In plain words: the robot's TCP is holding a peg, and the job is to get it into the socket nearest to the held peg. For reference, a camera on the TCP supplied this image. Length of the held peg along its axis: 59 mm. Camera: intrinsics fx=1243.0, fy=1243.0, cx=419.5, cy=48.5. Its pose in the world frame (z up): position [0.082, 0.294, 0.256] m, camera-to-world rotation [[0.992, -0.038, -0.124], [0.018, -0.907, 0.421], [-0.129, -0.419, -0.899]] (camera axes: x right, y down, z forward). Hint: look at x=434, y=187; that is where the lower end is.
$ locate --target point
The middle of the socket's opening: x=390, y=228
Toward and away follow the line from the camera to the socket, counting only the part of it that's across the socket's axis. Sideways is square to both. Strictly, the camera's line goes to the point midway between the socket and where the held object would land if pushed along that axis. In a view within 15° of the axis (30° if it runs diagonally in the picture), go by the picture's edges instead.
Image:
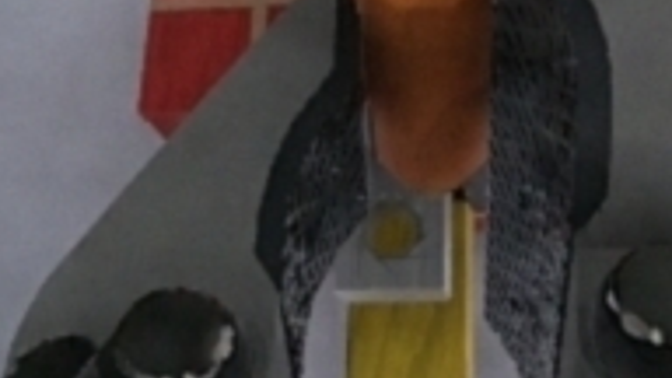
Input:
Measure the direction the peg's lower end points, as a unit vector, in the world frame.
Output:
[-0.10, -0.05, -0.99]

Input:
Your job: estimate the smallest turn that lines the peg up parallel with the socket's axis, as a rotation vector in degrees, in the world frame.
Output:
[3, -6, 0]

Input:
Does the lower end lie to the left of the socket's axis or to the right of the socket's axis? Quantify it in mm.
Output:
Right, 8 mm

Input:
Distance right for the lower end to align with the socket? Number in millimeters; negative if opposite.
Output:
-8

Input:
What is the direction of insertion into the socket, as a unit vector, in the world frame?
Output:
[0.00, 0.00, -1.00]

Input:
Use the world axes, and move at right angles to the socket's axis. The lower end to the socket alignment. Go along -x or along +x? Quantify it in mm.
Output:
-x, 8 mm

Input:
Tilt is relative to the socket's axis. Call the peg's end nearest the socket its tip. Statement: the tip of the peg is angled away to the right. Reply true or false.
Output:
false

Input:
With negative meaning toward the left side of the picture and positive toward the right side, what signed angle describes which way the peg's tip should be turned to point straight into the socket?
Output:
+7°

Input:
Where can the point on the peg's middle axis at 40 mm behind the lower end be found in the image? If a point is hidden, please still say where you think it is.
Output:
x=428, y=44

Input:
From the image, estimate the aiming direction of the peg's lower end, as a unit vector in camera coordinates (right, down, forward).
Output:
[0.02, 0.47, 0.88]

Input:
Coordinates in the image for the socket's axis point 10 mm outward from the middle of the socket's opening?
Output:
x=379, y=207

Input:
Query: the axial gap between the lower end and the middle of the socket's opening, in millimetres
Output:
17 mm

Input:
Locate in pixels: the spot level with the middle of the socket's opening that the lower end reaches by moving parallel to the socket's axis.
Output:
x=447, y=224

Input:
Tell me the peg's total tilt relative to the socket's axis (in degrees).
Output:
7°
